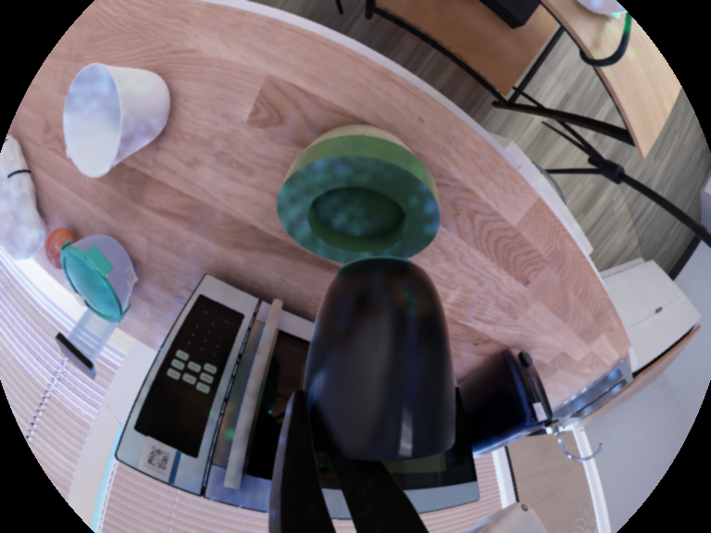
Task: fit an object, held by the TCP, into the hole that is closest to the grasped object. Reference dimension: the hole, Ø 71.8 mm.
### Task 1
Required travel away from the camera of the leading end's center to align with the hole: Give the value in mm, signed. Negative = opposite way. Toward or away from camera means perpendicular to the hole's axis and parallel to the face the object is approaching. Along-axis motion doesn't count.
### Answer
-4
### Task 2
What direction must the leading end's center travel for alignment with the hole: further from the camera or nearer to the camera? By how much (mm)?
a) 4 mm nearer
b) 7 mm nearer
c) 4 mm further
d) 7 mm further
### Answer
a
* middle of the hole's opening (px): (356, 224)
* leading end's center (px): (382, 277)
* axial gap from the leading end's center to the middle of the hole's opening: 39 mm
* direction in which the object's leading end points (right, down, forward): [0.06, -0.89, 0.46]
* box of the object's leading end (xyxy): [336, 254, 427, 293]
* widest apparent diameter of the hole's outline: 101 px
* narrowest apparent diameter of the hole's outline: 64 px
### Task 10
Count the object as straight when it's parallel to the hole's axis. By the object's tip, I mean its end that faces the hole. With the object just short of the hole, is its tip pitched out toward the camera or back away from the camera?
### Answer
Out toward the camera
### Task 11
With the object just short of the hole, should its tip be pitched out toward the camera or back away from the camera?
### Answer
Back away from the camera
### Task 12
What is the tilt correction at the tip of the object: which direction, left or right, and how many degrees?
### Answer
Right, 3°
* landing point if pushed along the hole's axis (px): (385, 230)
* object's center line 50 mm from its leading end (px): (380, 355)
